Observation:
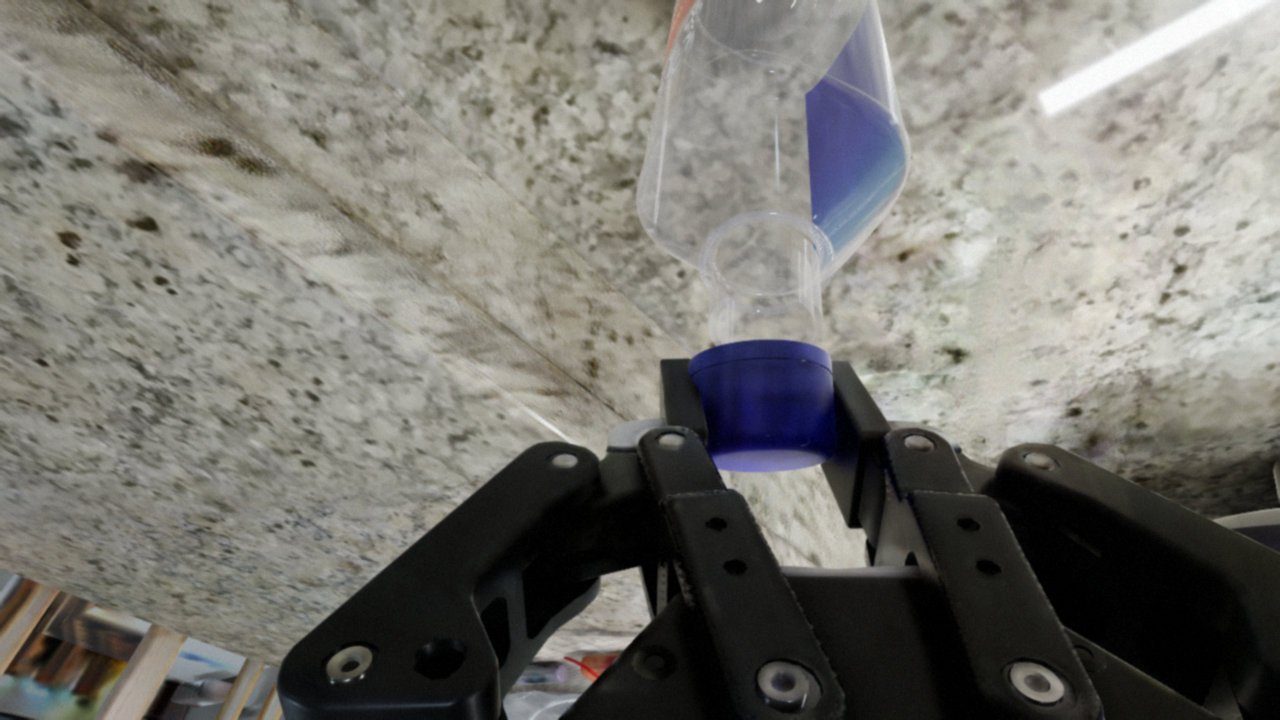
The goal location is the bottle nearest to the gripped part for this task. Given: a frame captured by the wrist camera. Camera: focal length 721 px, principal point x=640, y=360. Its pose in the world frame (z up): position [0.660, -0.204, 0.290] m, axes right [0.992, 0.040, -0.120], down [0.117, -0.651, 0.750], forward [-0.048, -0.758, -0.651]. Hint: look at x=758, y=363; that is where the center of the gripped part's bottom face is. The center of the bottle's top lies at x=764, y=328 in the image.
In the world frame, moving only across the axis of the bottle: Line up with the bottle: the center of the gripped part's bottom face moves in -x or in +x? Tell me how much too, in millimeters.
+x, 0.6 mm
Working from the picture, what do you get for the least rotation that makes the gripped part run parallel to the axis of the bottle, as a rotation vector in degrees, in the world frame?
[-22, -7, 0]
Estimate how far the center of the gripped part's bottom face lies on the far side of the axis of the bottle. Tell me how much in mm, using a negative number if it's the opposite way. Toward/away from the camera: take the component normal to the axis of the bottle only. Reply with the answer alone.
4.7
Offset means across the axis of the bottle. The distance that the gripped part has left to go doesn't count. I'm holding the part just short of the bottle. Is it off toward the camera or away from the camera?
It's off away from the camera.
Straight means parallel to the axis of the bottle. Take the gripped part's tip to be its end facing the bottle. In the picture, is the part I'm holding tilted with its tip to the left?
Yes
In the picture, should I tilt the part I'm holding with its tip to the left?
No
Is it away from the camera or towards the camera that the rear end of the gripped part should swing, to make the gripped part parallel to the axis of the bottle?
Towards
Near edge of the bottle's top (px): x=765, y=286
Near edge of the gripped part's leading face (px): x=760, y=338
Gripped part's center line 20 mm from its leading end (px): x=763, y=452
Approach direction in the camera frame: [0.12, -0.75, 0.65]
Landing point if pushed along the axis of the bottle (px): x=758, y=342
